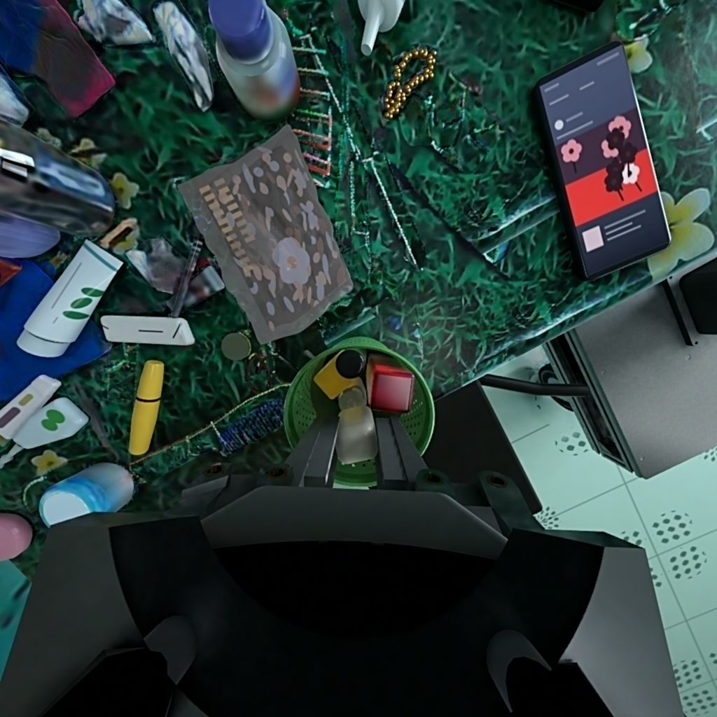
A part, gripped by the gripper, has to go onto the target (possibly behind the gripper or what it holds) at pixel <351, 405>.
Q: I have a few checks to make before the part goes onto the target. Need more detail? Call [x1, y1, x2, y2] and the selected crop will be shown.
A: [310, 380, 410, 480]
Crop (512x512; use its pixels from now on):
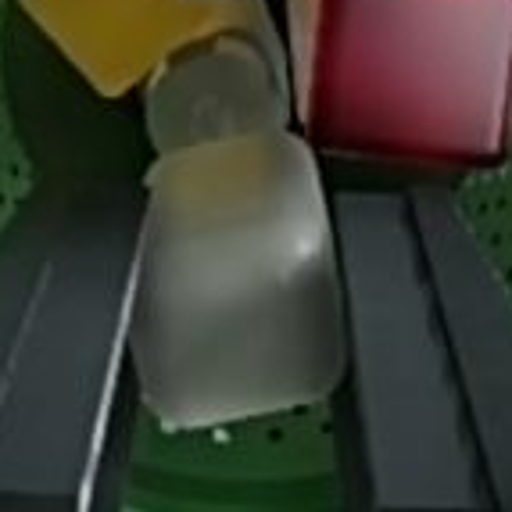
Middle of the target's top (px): (211, 129)
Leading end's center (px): (238, 215)
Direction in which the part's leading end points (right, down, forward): [0.01, -0.11, 0.99]
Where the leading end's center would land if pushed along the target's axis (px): (241, 128)
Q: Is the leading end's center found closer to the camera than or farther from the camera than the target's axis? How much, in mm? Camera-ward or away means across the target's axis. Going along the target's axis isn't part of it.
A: Closer, 0.5 mm
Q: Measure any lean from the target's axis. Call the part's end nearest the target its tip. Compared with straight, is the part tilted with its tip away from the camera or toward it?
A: It's tilted with its tip away from the camera.
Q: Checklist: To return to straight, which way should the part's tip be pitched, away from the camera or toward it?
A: The tip should be pitched 3° toward the camera.
